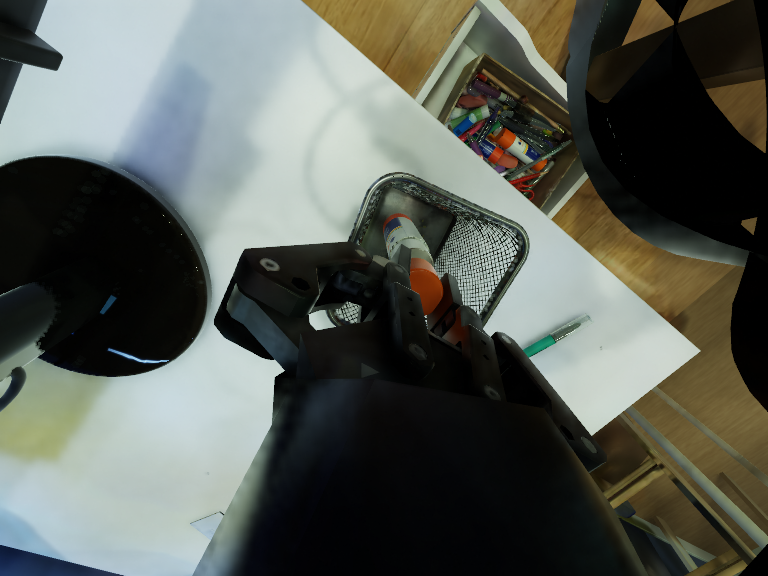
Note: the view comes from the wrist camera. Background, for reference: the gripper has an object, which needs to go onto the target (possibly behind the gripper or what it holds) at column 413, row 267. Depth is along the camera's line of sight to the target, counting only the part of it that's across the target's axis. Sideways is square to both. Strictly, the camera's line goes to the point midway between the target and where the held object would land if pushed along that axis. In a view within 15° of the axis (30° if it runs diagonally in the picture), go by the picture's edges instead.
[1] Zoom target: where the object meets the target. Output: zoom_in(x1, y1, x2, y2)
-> zoom_in(350, 240, 460, 350)
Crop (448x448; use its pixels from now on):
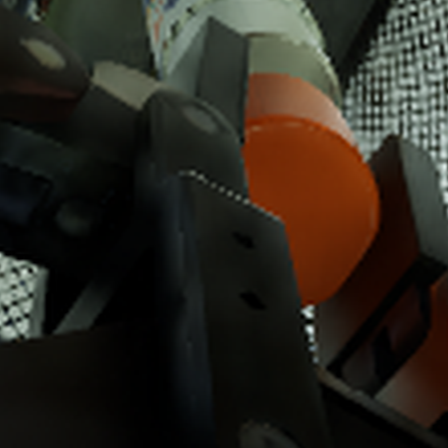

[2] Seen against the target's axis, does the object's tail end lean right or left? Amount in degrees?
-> 1° left

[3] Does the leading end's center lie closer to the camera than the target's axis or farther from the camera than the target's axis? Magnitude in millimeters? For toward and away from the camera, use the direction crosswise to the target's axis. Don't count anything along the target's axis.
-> 6.8 mm farther

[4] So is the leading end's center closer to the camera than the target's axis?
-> no

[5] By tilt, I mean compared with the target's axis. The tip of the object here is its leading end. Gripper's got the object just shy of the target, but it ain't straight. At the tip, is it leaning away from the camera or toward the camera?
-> Away

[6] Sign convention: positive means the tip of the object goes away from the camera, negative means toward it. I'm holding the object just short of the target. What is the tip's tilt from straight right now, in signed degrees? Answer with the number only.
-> 7
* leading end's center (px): (260, 163)
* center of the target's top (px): (260, 110)
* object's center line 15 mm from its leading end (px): (268, 194)
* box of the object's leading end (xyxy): [166, 71, 353, 250]
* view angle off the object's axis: 17°
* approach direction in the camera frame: [-0.06, -0.41, 0.91]
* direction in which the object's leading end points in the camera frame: [0.01, -0.31, 0.95]
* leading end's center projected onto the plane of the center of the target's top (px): (258, 157)
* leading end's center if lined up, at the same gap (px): (262, 115)
